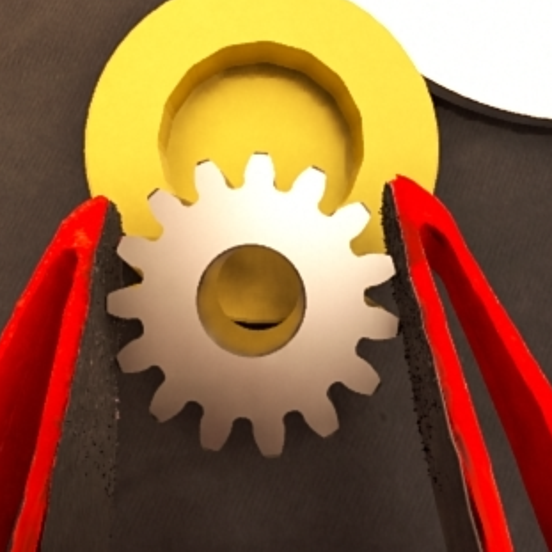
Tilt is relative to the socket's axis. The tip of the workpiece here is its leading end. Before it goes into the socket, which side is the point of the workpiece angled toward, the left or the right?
It's angled toward the right.

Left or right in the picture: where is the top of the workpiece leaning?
Left

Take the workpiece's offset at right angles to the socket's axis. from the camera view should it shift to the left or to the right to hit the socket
to the right

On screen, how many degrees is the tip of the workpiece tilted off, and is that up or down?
2.6°, up

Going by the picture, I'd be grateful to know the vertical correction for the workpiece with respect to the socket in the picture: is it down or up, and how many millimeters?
Up, 30 mm
